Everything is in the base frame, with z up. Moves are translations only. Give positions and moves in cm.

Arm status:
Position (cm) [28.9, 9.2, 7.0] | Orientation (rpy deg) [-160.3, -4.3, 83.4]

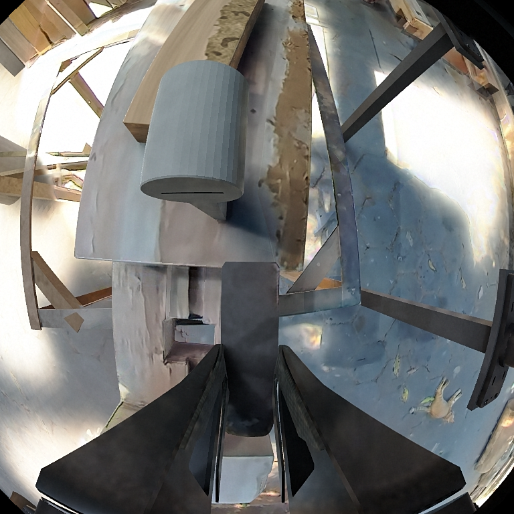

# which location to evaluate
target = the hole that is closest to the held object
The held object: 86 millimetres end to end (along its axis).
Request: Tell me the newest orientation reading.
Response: [-160.3, -4.3, 83.4]

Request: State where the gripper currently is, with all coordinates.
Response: [28.9, 9.2, 7.0]
